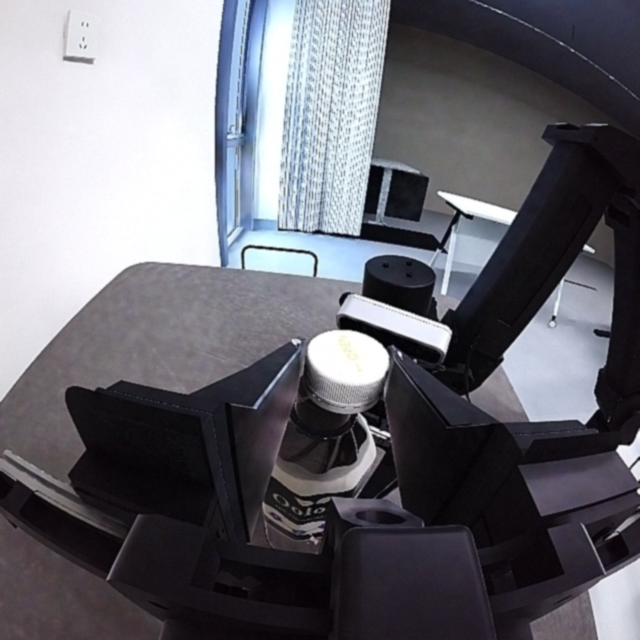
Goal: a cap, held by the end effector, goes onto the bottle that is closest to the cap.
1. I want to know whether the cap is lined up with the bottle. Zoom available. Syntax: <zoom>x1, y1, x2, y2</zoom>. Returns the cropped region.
<zoom>280, 280, 450, 450</zoom>
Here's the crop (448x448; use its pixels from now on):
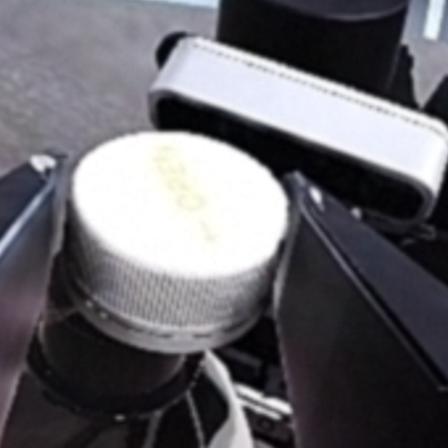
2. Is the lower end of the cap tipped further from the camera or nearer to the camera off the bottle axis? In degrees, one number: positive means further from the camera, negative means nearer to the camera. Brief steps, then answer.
If it were straight, the cap would be seen about 45° from end-on
It's seen about 46° from end-on
Its tail end leans 46 - 45 = 1° further from the camera, so its lower end points nearer to the camera
Answer: -1
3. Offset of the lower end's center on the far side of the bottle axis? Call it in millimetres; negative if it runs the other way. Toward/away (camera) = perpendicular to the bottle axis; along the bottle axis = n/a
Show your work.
Lower end at (165, 273), bottle at (123, 283)
Gap along the axis ≈ 9.3 mm
Pushed straight on, it lands at (155, 315)
Its miss has a component of 24.8 px nearer to the camera
Scale that way ≈ 4.78 px/mm
Offset = 24.8 / 4.78 = 5.2 mm
Answer: -5.2
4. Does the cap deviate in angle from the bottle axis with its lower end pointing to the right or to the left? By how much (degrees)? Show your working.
Lower end at (165, 273)
10 mm back along its center line: (176, 221)
If it were straight, that would be at (177, 223)
The difference has a component of 1.4 px to the left
At about 7.37 px/mm, that's 1.4 / 7.37 = 0.2 mm
Its tail end leans asin(0.2 / 10) = 1° that way, so its lower end points to the right
Answer: Right, 1 degree
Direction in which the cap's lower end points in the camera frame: [-0.10, 0.83, 0.54]
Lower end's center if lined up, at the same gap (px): (131, 241)
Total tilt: 2 degrees
